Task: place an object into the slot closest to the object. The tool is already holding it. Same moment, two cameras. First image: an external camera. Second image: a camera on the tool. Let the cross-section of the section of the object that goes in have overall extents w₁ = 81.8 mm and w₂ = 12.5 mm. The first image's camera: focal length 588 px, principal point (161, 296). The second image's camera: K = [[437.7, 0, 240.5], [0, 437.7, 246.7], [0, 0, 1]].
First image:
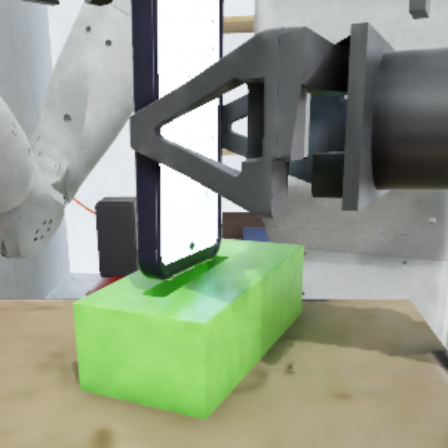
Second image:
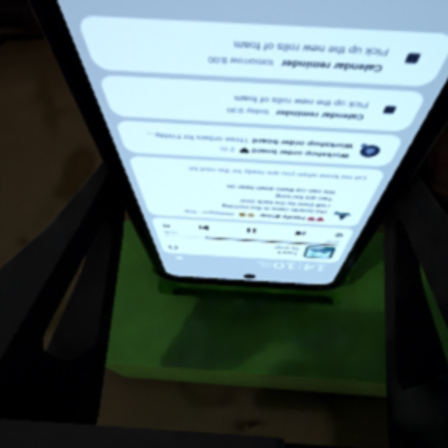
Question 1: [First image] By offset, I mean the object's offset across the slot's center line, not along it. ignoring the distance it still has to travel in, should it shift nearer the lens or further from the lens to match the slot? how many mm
nearer the lens, 1.3 mm
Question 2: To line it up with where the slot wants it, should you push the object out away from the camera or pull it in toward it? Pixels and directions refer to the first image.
Pull in
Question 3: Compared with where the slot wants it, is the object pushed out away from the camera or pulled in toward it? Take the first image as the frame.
Pushed out
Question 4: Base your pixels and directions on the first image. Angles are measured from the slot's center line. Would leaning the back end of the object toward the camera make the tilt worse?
No
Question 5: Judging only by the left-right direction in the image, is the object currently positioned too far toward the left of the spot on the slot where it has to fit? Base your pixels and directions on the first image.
Yes
